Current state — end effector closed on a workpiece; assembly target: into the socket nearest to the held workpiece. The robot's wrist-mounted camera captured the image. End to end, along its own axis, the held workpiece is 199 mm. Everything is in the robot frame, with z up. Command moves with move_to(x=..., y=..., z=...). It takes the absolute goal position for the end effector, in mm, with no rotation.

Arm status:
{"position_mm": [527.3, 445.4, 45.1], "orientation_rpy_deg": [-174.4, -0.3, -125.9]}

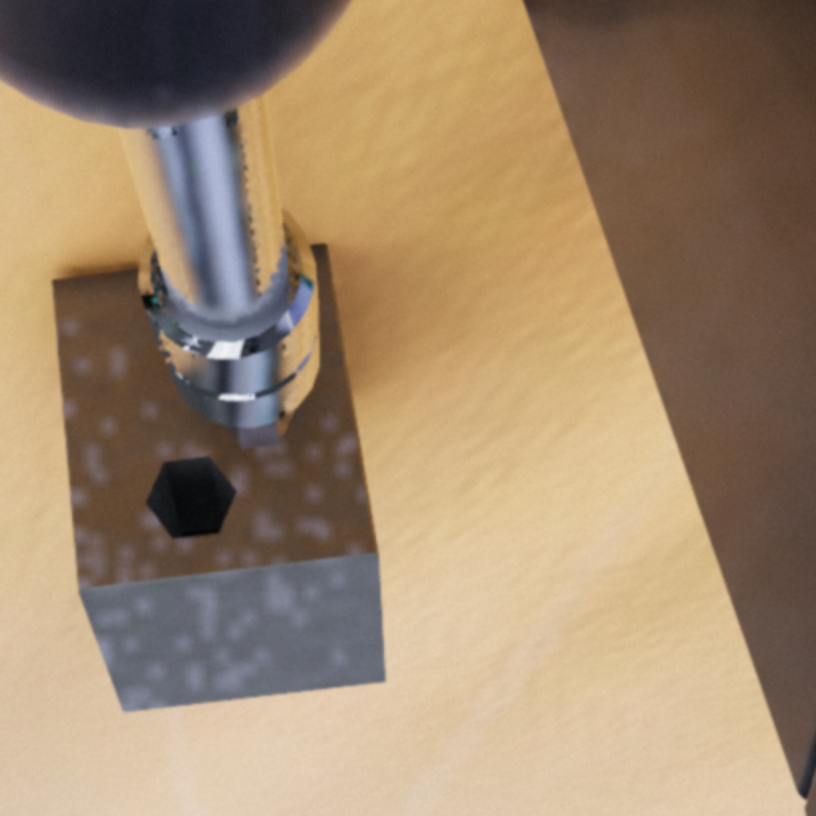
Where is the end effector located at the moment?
[527.3, 445.4, 45.1]
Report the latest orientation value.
[-174.4, -0.3, -125.9]
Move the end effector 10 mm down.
move_to(x=527.3, y=445.4, z=35.1)
